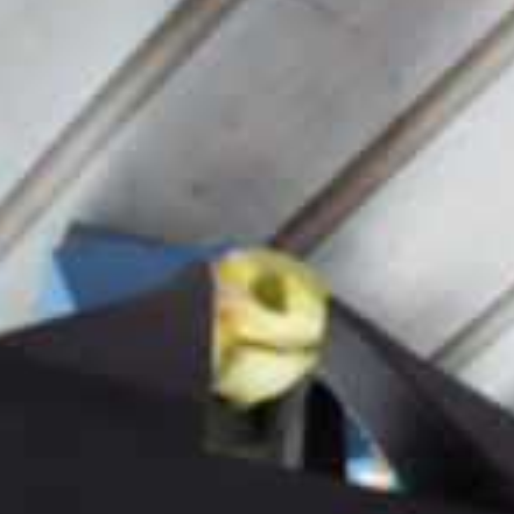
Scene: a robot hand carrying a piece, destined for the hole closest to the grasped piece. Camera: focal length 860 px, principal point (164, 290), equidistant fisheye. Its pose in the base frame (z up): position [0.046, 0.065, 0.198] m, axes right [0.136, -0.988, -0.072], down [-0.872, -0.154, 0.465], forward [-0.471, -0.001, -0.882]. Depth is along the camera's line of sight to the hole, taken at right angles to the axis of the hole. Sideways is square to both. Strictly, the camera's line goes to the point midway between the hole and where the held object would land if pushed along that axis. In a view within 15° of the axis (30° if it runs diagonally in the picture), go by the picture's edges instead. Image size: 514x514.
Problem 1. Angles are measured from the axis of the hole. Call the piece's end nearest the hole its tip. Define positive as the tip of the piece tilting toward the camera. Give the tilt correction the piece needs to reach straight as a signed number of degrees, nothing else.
3.3
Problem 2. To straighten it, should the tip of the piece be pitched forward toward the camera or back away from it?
The tip should be pitched forward toward the camera.
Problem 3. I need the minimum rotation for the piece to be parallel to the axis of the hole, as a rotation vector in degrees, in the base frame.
[1, 3, 0]
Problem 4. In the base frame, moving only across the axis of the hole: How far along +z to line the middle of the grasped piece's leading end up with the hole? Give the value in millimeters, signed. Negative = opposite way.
-0.5
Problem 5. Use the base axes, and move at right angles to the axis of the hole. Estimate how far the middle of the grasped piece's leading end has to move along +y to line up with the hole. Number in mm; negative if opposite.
0.5
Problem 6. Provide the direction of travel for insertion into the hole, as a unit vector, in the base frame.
[-0.96, 0.19, -0.23]
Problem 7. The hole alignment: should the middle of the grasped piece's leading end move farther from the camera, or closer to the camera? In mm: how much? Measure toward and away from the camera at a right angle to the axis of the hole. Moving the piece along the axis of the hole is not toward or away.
0.3 mm farther
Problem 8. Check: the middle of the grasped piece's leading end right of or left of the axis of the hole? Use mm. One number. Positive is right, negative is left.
0.6
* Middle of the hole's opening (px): (218, 386)
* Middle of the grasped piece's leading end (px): (226, 379)
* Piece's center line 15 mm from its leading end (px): (257, 325)
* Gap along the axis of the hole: 2.7 mm
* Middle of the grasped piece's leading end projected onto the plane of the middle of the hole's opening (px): (220, 389)
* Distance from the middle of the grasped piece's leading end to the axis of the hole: 0.7 mm
